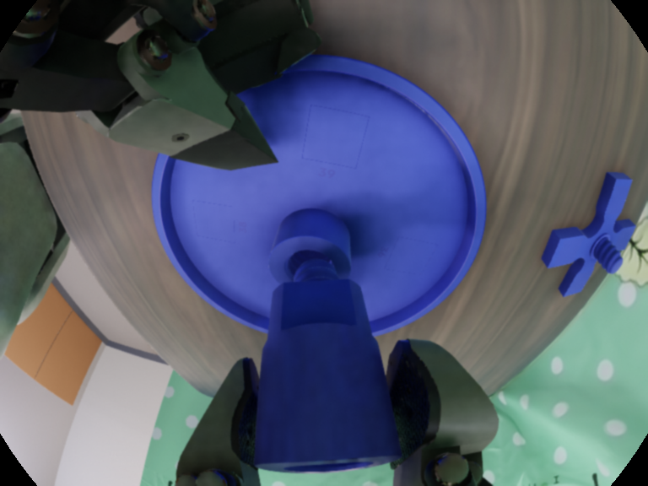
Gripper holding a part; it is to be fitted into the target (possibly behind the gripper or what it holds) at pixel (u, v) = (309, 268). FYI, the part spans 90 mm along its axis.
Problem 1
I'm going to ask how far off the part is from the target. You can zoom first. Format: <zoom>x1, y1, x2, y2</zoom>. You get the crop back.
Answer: <zoom>220, 210, 440, 430</zoom>
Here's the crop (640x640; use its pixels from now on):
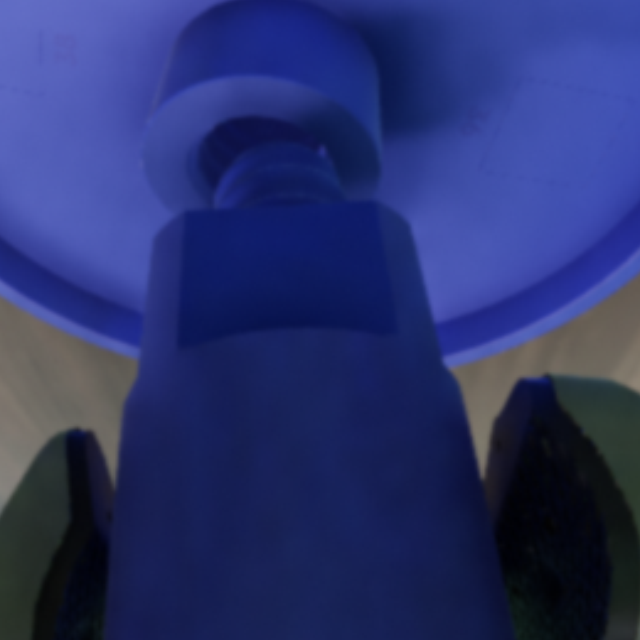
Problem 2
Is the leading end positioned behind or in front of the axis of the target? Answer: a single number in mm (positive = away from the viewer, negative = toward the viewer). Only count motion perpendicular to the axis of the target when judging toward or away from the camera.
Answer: -2.8
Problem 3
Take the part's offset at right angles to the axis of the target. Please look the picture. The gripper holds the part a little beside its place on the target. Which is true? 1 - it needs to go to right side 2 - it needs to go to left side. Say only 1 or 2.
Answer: 2
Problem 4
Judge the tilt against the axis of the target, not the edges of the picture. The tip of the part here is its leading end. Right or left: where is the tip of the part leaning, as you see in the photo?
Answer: left
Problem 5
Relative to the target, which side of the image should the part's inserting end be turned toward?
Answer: Right
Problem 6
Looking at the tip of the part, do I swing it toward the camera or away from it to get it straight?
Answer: Toward
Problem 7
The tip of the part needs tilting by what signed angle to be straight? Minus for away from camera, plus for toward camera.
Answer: +4°
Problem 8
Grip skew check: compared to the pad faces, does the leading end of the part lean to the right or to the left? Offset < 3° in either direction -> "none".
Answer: none
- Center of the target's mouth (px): (259, 170)
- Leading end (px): (278, 177)
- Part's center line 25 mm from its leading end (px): (284, 287)
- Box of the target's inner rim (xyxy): [188, 116, 332, 219]
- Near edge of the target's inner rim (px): (266, 116)
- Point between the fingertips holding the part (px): (295, 424)
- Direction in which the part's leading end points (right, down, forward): [-0.06, -0.57, 0.82]
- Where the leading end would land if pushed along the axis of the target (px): (280, 162)
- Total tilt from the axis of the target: 8°
